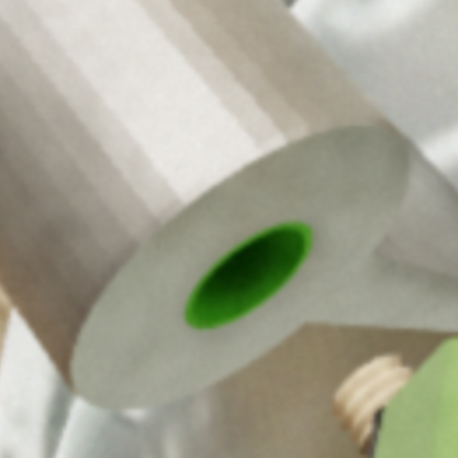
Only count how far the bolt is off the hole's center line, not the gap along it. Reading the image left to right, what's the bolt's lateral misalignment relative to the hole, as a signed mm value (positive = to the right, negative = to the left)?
+2 mm

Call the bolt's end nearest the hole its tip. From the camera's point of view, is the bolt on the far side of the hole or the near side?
The far side

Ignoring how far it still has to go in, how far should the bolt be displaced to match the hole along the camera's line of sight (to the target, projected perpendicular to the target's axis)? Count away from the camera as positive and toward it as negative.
-4 mm
